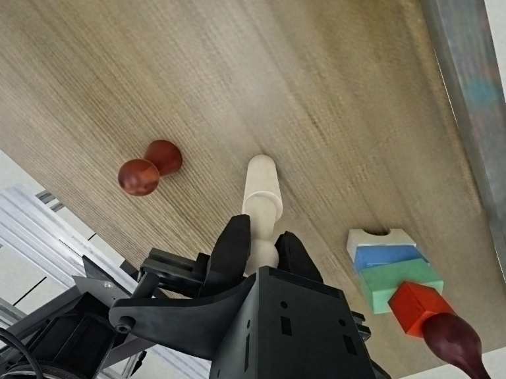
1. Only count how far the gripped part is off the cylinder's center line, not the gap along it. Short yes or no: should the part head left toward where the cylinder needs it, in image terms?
No
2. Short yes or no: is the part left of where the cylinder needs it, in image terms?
Yes
